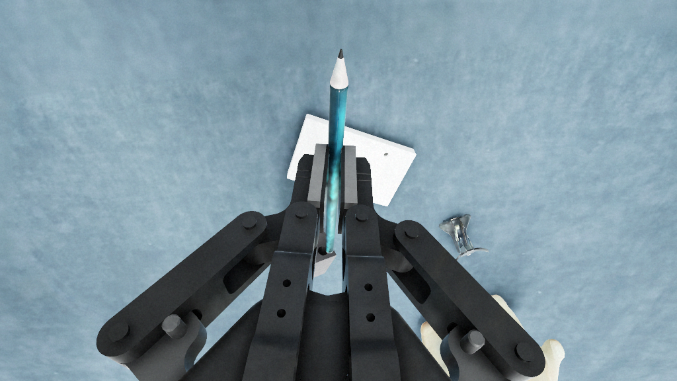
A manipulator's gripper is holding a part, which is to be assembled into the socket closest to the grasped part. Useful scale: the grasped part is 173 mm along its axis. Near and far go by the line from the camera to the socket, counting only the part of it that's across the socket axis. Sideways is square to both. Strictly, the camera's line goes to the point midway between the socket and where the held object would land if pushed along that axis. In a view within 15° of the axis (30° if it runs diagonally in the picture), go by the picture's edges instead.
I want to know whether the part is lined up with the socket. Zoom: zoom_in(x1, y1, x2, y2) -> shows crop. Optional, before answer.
zoom_in(290, 200, 390, 300)
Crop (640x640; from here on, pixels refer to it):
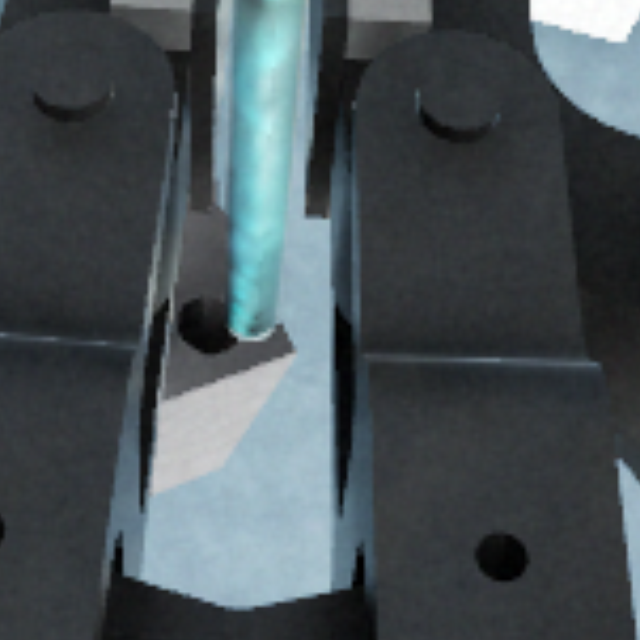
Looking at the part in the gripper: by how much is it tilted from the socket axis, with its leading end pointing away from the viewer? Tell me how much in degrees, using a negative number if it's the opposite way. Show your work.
Leading end at (250, 319)
50 mm back along its center line: (261, 130)
If it were straight, that would be at (380, 106)
The difference has a component of 70.6 px toward the viewer
At about 7.71 px/mm, that's 70.6 / 7.71 = 9.2 mm
Its back end leans asin(9.2 / 50) = 11° that way, so its leading end points away from the viewer
Final answer: +11
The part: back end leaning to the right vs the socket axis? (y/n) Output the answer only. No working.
No
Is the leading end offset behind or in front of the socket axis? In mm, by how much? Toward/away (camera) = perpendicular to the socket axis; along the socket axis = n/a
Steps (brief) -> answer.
Leading end at (250, 319), socket at (208, 325)
Gap along the axis ≈ 2.3 mm
Pushed straight in, it lands at (245, 327)
Its miss has a component of 17.1 px away from the viewer
Scale that way ≈ 7.05 px/mm
Offset = 17.1 / 7.05 = 2.4 mm
Final answer: Behind, 2.4 mm
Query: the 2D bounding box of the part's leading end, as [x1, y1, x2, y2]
[223, 294, 276, 343]
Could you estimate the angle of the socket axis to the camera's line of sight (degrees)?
30°
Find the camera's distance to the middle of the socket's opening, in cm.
25.8 cm
